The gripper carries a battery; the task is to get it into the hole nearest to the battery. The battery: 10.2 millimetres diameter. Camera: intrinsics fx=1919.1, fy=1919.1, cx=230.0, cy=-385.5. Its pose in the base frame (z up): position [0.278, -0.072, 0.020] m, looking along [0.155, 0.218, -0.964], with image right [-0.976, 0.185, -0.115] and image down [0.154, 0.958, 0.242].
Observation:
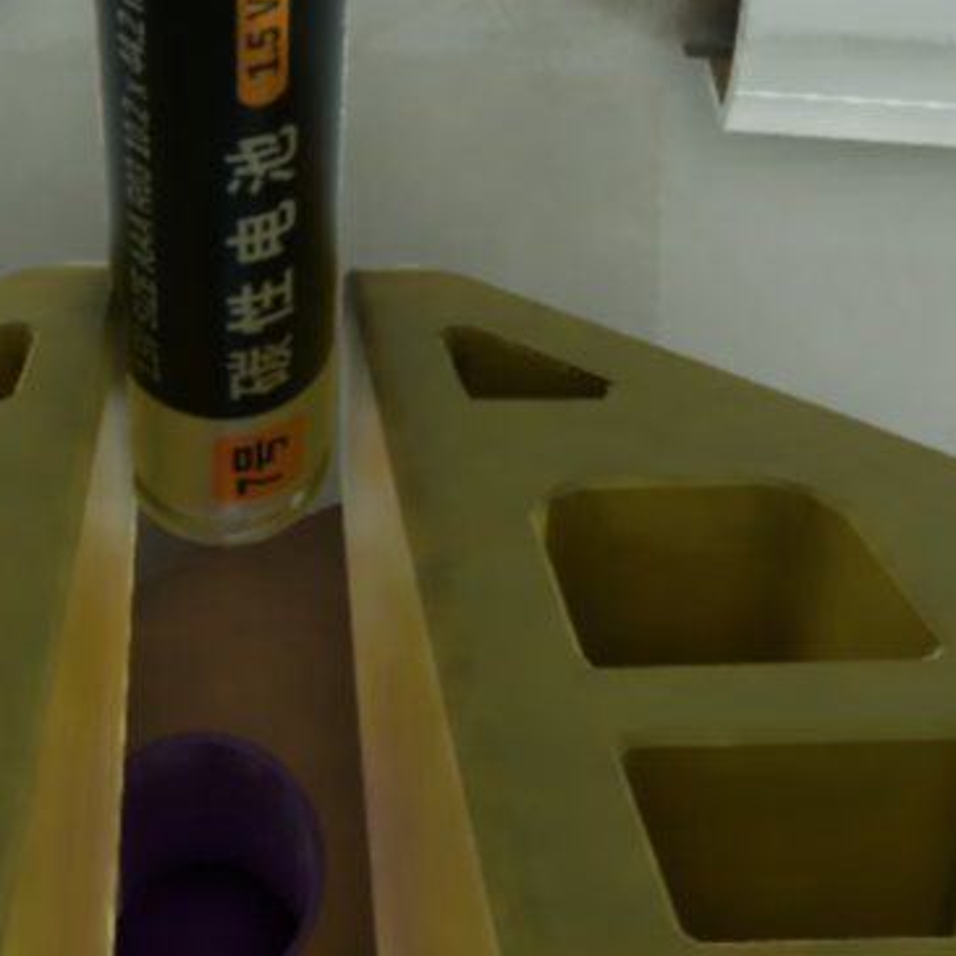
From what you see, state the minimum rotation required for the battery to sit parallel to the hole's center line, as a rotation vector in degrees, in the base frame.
[-1, 0, 0]
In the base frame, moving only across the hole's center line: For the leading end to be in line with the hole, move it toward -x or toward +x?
+x
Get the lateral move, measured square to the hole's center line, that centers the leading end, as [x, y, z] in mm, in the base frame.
[1.5, 2.5, 7.3]
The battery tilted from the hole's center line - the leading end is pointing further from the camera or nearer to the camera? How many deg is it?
Nearer, 1 deg
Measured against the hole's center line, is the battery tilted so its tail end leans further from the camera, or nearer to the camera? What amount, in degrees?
Further, 1 deg
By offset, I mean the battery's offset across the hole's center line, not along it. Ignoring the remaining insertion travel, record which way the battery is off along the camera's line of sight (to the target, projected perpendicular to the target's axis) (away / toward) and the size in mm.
Away, 7.6 mm
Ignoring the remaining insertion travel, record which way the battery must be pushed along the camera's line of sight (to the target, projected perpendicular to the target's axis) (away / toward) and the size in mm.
Toward, 7.6 mm
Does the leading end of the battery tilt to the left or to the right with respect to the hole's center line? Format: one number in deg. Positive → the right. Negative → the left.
-1
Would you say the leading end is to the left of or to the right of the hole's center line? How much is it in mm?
Right, 2.2 mm
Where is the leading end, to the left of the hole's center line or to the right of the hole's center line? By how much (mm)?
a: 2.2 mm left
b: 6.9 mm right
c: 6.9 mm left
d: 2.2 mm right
d
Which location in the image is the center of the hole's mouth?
[199, 863]
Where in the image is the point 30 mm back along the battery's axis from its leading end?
[221, 31]
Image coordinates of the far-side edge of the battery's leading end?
[222, 375]
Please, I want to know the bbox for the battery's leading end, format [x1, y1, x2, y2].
[125, 375, 327, 563]
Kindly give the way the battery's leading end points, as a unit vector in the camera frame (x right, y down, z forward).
[0.01, 0.83, 0.56]
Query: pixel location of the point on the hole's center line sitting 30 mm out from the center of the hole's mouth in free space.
[183, 558]
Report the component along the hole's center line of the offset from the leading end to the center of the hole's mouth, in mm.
24.6 mm
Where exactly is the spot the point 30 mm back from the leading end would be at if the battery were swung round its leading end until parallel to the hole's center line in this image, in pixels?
[214, 40]
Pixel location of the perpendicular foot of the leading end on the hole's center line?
[186, 622]
